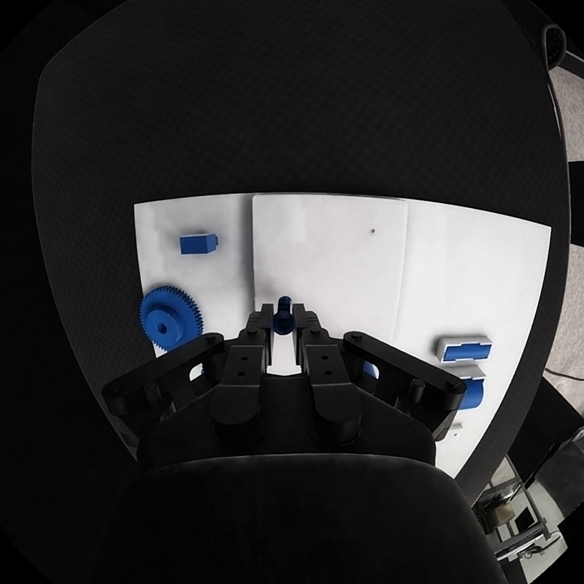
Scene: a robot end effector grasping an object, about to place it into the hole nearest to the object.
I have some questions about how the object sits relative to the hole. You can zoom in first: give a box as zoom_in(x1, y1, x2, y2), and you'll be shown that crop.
zoom_in(230, 250, 330, 350)
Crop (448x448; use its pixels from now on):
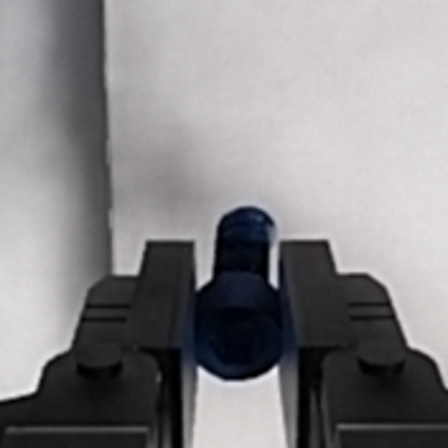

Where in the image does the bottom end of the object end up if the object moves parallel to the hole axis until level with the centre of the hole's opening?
(251, 206)

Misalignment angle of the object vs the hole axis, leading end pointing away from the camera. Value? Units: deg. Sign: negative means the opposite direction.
-10

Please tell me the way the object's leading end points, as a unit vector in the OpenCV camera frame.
[0.01, -0.50, 0.86]

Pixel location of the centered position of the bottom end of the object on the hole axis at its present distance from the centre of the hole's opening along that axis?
(239, 257)

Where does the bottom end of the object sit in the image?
(243, 229)

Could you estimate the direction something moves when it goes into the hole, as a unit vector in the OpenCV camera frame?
[0.10, -0.31, 0.95]

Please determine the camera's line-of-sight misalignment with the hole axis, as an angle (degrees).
21

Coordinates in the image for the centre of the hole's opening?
(248, 232)

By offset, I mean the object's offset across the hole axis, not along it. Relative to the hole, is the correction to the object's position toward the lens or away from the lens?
Away from the lens

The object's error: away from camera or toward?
Toward the camera.

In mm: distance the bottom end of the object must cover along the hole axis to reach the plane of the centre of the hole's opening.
11.0 mm

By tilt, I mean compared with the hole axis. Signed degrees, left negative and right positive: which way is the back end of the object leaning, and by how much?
+9°

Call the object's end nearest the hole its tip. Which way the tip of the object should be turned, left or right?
It should be turned to the right.
